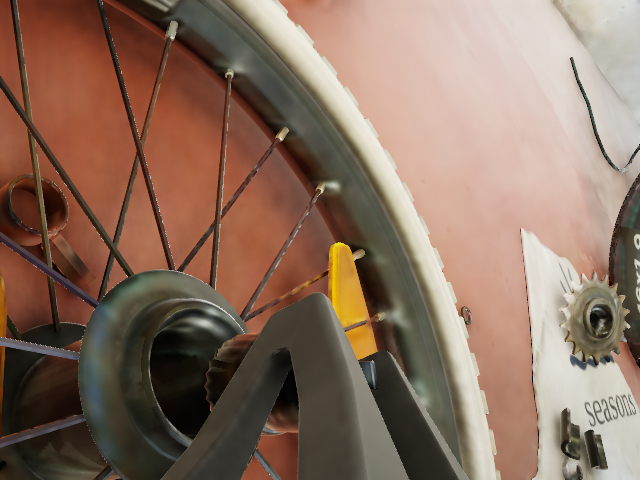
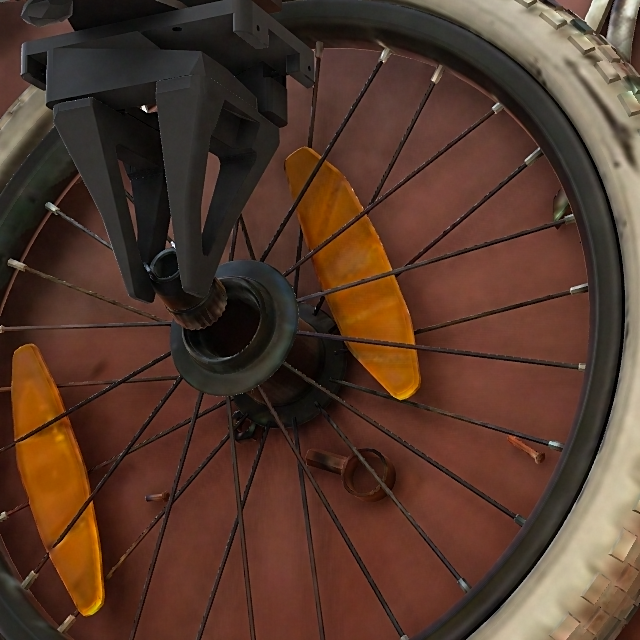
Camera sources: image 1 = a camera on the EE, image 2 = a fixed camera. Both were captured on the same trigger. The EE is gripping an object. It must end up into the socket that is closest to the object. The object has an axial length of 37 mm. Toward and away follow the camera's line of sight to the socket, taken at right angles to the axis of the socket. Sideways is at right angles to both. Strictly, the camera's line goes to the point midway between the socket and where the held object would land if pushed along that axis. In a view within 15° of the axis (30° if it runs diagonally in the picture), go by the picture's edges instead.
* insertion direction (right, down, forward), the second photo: [0.41, 0.33, 0.85]
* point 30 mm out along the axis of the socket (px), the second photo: (186, 293)
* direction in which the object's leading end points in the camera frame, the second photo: [0.39, 0.53, 0.76]
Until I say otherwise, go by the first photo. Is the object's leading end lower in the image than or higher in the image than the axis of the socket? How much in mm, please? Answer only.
lower, 5.1 mm
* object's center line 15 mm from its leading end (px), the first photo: (282, 382)
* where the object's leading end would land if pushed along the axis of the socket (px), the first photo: (218, 390)
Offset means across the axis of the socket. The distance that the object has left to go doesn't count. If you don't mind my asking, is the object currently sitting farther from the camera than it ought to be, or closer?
farther
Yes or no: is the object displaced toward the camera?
No
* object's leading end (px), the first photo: (240, 383)
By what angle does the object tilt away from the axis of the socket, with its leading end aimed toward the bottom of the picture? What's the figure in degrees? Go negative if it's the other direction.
-9
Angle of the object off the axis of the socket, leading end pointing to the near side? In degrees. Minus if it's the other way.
-9
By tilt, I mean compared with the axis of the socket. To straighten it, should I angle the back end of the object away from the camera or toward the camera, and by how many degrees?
Away from the camera, 9 degrees
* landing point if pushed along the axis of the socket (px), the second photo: (212, 314)
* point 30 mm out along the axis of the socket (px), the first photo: (297, 342)
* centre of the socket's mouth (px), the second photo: (222, 319)
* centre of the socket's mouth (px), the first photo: (207, 372)
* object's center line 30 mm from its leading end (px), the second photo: (168, 266)
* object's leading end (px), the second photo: (203, 307)
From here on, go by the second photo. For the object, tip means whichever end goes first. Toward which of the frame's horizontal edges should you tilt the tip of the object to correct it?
Toward the top edge
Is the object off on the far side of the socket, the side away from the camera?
Yes
